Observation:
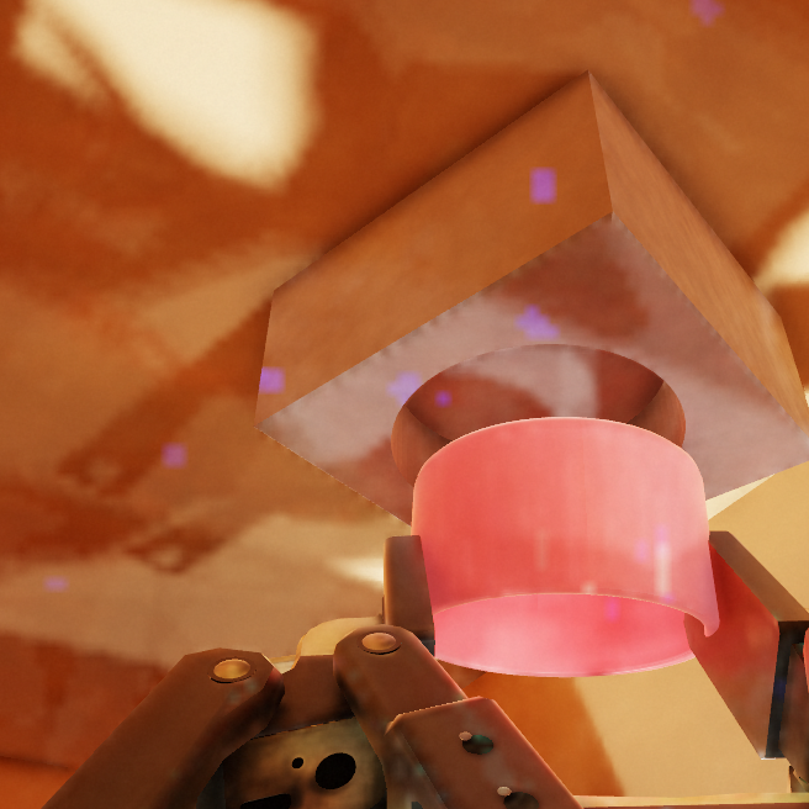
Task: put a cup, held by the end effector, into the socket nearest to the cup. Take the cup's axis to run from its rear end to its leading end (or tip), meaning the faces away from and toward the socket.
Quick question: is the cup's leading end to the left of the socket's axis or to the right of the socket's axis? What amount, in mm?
right, 3 mm

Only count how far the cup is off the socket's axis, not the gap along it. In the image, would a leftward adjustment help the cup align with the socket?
Yes

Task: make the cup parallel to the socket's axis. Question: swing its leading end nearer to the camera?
no

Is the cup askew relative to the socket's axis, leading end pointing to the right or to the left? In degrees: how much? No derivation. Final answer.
right, 3 degrees

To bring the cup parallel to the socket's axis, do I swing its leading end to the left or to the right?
left

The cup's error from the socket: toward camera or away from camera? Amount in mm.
Away from camera, 2 mm.

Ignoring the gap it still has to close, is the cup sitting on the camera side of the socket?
No
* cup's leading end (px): (554, 477)
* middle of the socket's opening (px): (535, 444)
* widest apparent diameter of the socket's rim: 295 px
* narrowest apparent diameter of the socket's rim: 177 px
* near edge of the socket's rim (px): (526, 345)
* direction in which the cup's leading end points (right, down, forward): [0.05, -0.89, 0.46]
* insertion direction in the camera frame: [0.02, -0.80, 0.61]
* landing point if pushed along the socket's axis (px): (552, 449)
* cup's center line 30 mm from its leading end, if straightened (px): (568, 622)
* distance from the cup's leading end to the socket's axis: 4 mm
